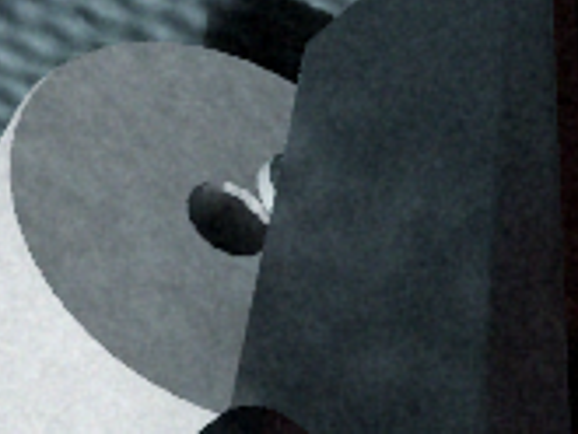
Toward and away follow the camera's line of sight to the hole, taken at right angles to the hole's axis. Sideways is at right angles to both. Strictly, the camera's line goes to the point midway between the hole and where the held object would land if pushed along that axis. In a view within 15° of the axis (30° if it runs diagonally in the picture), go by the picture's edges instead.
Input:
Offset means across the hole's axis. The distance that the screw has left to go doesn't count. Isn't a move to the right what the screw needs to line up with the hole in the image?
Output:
No

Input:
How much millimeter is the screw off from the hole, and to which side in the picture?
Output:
2.8 mm to the right

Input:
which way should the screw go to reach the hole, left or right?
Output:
left

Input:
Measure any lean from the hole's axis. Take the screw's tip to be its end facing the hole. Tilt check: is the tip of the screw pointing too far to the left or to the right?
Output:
left

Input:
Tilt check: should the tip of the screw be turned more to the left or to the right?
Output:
right

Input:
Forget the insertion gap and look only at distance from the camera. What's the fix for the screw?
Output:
Move it away from the camera.

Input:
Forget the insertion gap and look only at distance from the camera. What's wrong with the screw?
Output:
Too close to the camera.
